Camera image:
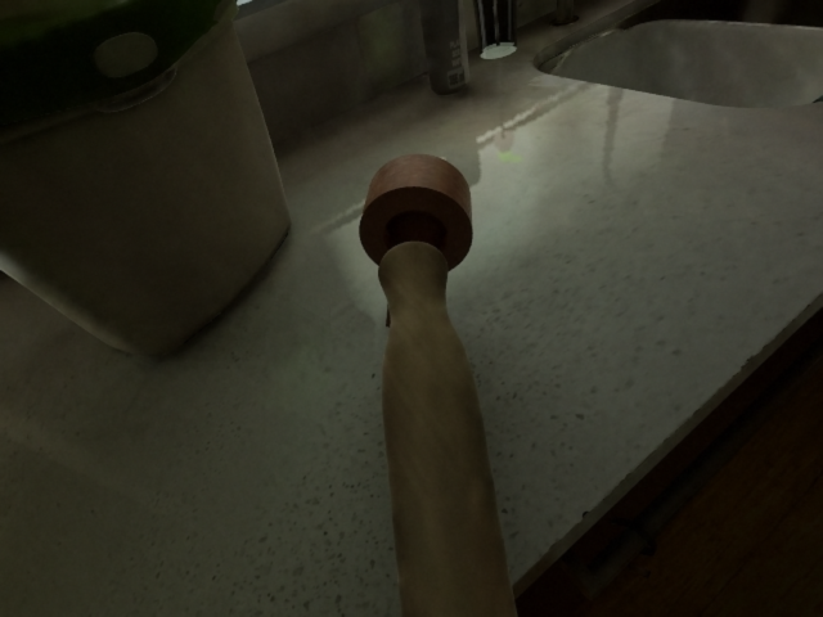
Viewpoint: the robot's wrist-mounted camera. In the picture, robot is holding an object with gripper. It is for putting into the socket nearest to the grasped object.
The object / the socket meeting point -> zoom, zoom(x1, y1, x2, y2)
zoom(230, 180, 590, 540)
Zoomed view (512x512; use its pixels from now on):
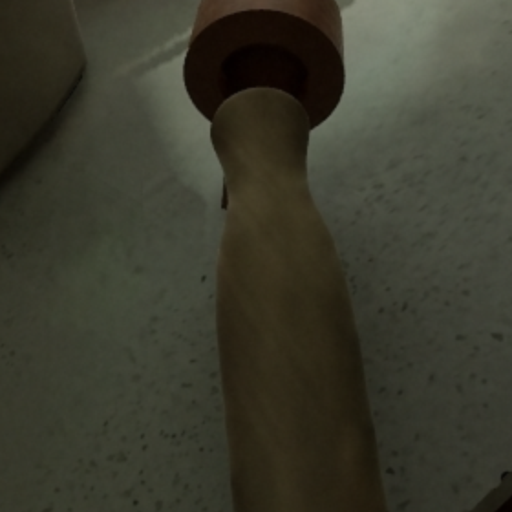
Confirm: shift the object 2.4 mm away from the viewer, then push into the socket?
No. Tilt the object's rear end 8.5° to the left and 2.7° away from the viewer, pivoting on its leading end. Then make that move, and guide it straight in.
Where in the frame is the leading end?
x=259, y=121
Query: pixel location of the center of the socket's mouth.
x=263, y=82
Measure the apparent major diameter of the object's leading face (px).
89 px
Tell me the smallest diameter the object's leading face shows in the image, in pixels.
69 px
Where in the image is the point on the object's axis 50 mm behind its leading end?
x=271, y=218
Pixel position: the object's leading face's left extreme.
x=214, y=120
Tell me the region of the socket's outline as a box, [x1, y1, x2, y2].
[217, 43, 309, 117]
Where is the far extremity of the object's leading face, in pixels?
x=255, y=154
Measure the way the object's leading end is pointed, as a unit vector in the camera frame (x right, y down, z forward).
[-0.08, -0.71, 0.70]
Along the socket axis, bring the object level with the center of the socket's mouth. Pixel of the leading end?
x=263, y=77
